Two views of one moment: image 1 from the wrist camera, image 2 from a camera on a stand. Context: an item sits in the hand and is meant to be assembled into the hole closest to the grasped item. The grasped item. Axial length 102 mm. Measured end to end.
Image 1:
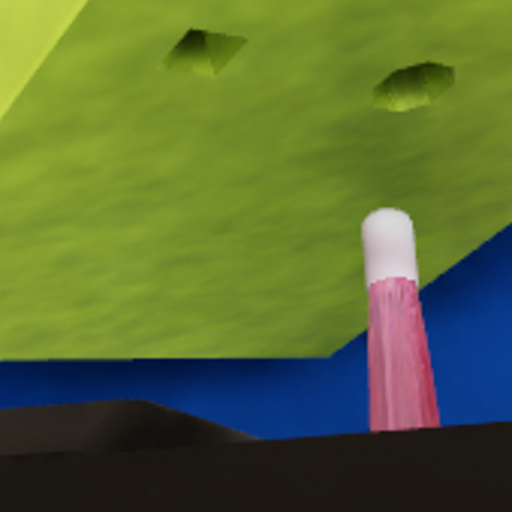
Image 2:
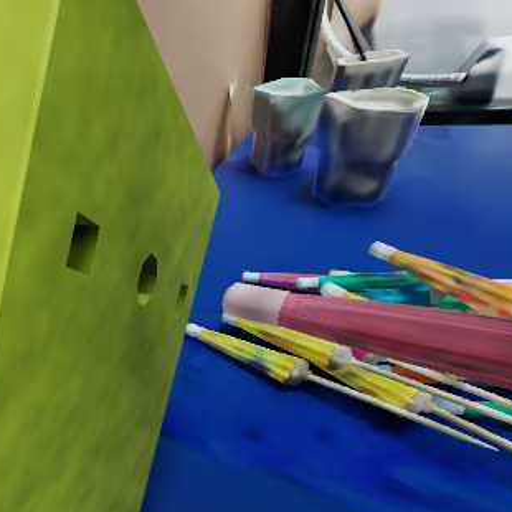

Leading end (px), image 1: (386, 215)
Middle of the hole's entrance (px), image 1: (413, 87)
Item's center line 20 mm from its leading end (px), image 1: (402, 402)
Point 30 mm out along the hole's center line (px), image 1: (498, 339)
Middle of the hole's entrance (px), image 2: (147, 280)
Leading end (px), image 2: (226, 298)
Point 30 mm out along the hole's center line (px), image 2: (337, 310)
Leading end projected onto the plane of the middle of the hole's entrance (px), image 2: (130, 282)
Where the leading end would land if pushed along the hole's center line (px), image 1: (346, 87)
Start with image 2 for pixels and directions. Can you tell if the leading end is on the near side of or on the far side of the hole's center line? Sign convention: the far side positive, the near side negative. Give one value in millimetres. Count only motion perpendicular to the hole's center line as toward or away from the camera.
-8
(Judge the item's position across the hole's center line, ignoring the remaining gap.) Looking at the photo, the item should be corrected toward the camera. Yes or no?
No
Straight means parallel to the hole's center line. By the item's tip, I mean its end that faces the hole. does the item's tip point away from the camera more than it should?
yes
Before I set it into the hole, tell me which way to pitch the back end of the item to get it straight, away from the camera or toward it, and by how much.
Away from the camera by 12°
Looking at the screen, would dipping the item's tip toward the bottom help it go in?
Yes
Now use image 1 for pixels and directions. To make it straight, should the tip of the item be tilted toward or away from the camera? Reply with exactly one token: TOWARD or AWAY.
TOWARD
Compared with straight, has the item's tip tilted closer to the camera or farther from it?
Farther from the camera.
